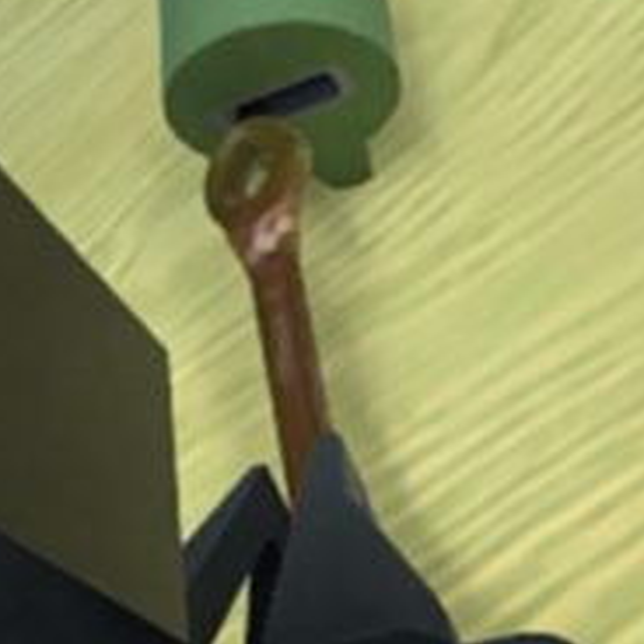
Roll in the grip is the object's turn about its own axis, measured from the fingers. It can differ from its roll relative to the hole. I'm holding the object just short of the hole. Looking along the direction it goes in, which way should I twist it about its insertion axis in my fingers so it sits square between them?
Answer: Clockwise
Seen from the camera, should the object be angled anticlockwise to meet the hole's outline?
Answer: No
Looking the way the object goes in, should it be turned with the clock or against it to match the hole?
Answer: With it
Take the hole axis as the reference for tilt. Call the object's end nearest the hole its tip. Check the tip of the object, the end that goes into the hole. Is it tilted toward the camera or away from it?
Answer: Away from it
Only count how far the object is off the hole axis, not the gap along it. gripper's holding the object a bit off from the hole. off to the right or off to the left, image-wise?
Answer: to the left
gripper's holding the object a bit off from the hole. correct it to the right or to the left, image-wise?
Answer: to the right
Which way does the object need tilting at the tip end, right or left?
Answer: Right
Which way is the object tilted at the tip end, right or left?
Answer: Left
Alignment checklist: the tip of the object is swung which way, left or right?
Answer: left
